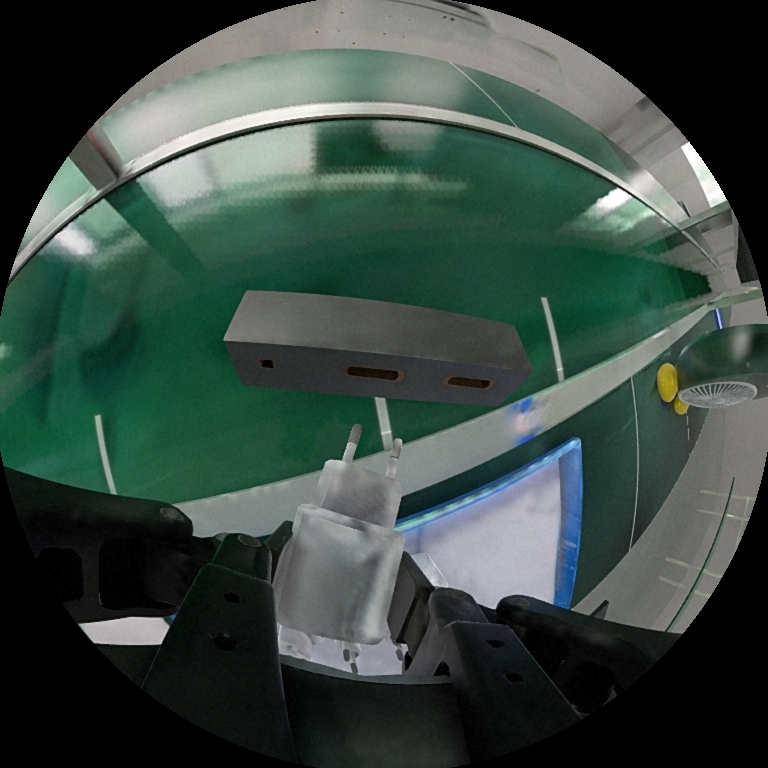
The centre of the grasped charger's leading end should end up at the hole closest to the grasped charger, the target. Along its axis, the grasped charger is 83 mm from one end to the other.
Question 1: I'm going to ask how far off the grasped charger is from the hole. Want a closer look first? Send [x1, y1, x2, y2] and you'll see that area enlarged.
[250, 260, 600, 610]
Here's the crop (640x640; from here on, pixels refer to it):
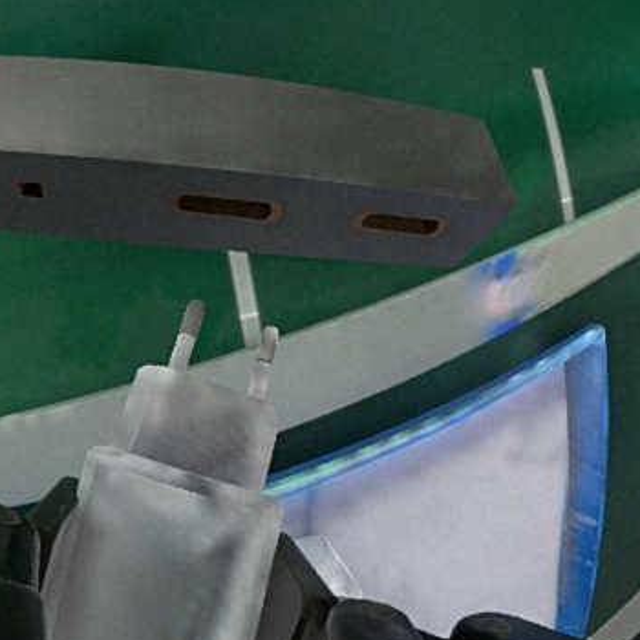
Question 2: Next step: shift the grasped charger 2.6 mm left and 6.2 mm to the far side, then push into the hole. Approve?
Not yet. Tilt the grasped charger's tail end 15° right and 2° to the far side, pivoting on its leading end. Then make that move, and push it straight in.
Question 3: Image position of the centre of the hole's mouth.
(224, 206)
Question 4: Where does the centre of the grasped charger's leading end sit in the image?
(235, 314)
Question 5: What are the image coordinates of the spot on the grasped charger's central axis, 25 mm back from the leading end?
(206, 416)
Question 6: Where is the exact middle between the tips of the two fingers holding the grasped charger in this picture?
(164, 548)
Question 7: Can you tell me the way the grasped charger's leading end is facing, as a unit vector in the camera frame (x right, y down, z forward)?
[0.24, -0.79, 0.56]
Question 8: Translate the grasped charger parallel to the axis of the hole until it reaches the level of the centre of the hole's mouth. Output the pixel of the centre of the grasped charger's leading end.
(234, 193)
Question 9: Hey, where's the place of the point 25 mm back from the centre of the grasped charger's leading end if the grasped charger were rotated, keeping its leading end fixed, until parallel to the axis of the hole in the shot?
(237, 420)
